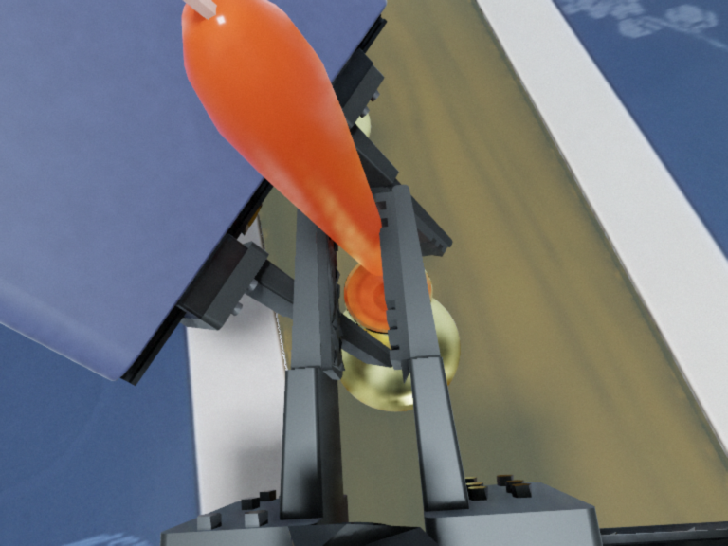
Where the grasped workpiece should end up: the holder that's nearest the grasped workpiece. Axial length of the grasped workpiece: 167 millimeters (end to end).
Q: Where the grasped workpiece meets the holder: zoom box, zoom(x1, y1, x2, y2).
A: zoom(290, 150, 490, 350)
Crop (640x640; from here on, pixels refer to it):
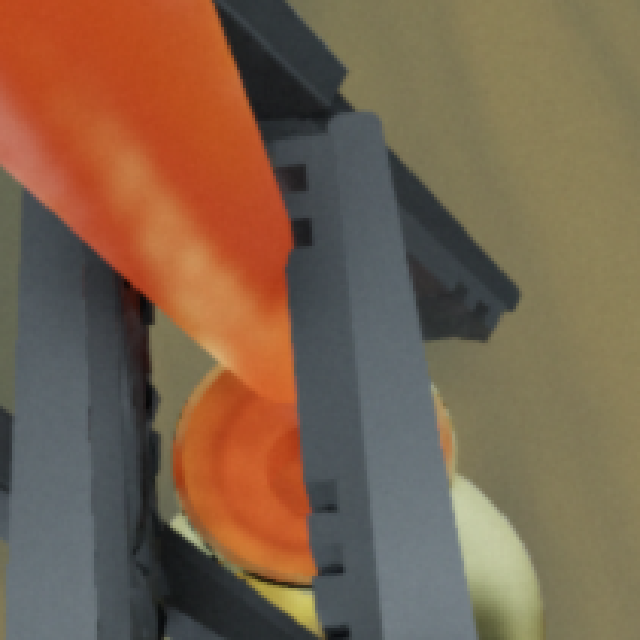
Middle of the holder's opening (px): [311, 451]
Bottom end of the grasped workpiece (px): [285, 357]
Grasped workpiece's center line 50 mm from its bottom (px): [252, 308]
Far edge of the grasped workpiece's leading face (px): [277, 311]
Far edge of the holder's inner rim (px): [295, 342]
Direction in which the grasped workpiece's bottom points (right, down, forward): [0.09, 0.06, 0.99]
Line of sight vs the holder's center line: 25°
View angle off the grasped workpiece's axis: 6°
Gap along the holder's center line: 4.5 mm
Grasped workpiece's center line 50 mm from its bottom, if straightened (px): [246, 109]
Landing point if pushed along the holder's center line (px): [288, 373]
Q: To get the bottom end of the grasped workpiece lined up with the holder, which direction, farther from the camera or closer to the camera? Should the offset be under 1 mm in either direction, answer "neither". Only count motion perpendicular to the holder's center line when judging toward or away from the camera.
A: Closer
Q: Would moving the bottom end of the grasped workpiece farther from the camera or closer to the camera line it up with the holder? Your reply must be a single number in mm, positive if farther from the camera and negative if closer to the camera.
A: -11.1
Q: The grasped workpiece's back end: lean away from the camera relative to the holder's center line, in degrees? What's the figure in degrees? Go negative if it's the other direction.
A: -23
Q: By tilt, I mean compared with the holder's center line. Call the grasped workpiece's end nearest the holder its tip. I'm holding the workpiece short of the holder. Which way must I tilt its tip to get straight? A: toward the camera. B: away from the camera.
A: A
